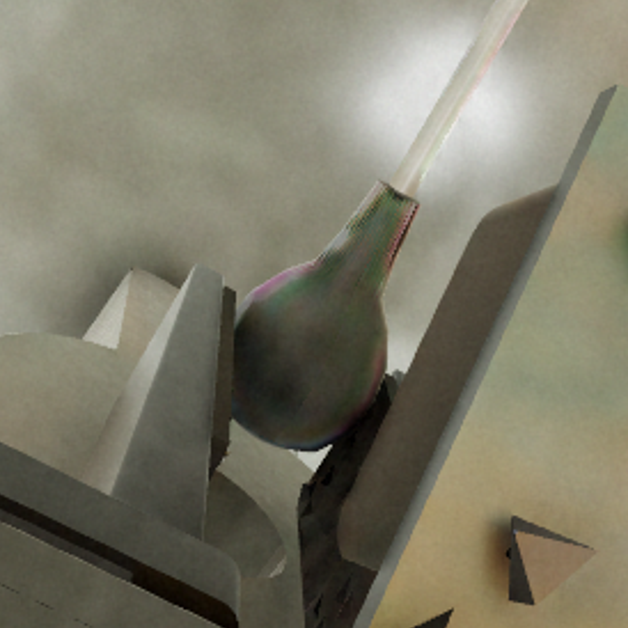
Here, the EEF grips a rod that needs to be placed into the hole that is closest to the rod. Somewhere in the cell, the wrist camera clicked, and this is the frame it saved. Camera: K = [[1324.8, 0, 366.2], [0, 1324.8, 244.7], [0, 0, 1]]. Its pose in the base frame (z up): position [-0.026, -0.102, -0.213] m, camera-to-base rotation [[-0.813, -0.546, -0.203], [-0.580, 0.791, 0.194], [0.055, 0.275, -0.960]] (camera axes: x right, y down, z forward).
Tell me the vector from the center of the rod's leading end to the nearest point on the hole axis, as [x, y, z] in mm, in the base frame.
[-0.7, 0.0, -1.6]
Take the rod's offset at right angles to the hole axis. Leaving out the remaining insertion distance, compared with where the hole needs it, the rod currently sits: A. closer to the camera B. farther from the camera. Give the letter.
A
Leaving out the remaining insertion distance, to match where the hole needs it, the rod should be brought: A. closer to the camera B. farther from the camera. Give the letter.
B
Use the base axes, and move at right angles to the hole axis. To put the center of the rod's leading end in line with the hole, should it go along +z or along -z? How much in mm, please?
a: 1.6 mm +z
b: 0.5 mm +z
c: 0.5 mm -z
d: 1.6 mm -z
d
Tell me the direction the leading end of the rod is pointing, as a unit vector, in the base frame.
[-0.09, 0.99, 0.06]
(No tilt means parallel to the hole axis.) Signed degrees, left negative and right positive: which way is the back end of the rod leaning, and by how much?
-6°
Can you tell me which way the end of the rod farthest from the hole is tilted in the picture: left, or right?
Left
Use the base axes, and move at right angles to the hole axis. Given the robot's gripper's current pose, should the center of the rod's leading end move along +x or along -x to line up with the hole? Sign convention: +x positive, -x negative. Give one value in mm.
-0.7
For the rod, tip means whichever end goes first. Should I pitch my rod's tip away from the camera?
Yes.
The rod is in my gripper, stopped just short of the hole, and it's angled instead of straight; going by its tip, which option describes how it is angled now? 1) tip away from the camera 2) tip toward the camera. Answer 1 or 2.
2
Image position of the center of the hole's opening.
(206, 509)
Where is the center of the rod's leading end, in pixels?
(259, 432)
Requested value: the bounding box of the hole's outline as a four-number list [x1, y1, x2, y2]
[122, 444, 286, 578]
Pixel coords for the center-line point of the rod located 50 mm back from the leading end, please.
(461, 87)
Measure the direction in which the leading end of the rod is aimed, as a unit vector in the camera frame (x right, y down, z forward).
[-0.50, 0.85, 0.15]
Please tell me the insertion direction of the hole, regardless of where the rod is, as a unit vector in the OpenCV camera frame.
[-0.58, 0.79, 0.19]
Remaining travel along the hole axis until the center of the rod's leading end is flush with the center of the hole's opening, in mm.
13.5 mm
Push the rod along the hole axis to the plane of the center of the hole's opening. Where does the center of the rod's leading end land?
(200, 512)
